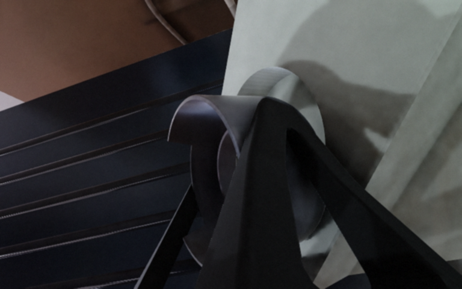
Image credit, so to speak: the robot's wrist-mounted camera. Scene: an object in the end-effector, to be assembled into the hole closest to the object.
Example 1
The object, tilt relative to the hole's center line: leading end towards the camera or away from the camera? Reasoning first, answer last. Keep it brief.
Leading end at (263, 170)
30 mm back along its center line: (209, 179)
If it were straight, that would be at (207, 178)
The difference has a component of 2.1 px towards the camera
At about 0.95 px/mm, that's 2.1 / 0.95 = 2.2 mm
Its back end leans asin(2.2 / 30) = 4° that way, so its leading end points away from the camera
Final answer: away
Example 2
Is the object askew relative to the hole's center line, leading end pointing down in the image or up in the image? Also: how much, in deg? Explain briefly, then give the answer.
Leading end at (263, 170)
30 mm back along its center line: (209, 179)
If it were straight, that would be at (207, 178)
The difference has a component of 1.2 px down in the image
At about 2.37 px/mm, that's 1.2 / 2.37 = 0.5 mm
Its back end leans asin(0.5 / 30) = 1° that way, so its leading end points up in the image
Final answer: up, 1°
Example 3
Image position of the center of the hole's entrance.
(263, 142)
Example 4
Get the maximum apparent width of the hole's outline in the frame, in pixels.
150 px
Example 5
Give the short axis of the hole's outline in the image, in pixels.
96 px
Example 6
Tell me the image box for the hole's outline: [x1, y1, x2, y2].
[228, 66, 325, 216]
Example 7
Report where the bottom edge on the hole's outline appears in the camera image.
(272, 215)
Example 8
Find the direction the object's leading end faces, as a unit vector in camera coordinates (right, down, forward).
[0.83, -0.07, 0.56]
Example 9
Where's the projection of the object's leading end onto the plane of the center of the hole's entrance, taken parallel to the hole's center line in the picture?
(269, 169)
